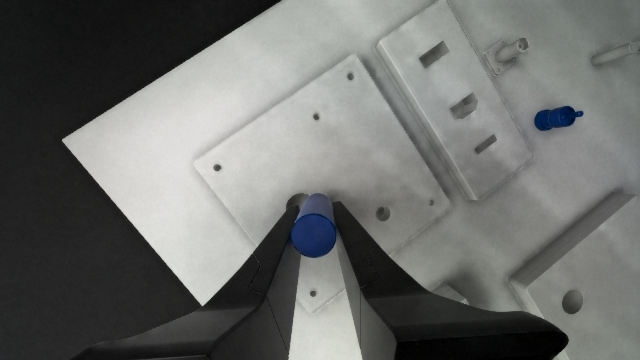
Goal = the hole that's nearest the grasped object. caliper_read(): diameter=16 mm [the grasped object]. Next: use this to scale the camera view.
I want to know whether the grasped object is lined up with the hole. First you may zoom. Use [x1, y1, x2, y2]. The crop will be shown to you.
[260, 160, 370, 270]
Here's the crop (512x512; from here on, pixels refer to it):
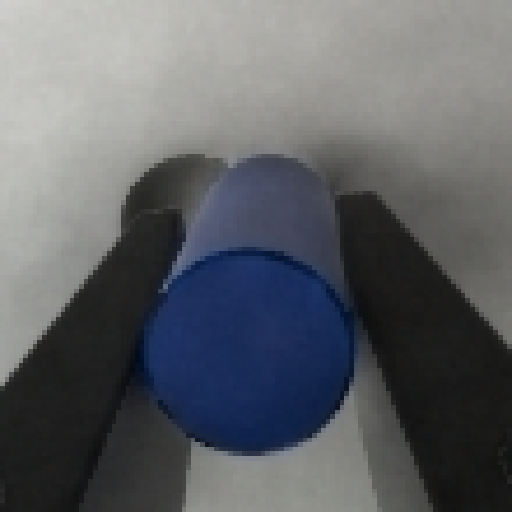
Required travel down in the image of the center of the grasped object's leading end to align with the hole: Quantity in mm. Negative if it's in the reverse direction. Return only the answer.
1.2
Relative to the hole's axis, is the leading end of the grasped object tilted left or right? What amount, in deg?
9 degrees right
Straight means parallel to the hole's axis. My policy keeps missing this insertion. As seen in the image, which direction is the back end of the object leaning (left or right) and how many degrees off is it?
Left, 9 degrees
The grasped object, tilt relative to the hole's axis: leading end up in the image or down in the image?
up
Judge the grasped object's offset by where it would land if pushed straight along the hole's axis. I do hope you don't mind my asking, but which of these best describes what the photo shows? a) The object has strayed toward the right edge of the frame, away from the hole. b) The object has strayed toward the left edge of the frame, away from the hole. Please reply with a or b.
a
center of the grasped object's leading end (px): [269, 220]
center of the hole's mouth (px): [192, 225]
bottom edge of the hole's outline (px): [192, 294]
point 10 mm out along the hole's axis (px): [197, 240]
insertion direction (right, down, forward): [-0.14, -0.05, 0.99]
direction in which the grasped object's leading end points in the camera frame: [0.02, -0.09, 1.00]
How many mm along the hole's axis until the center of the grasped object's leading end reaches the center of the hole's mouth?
Hard to tell from nearly end-on: about 1 to 16 mm. A side view would help.
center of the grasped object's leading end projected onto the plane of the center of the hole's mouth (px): [264, 213]
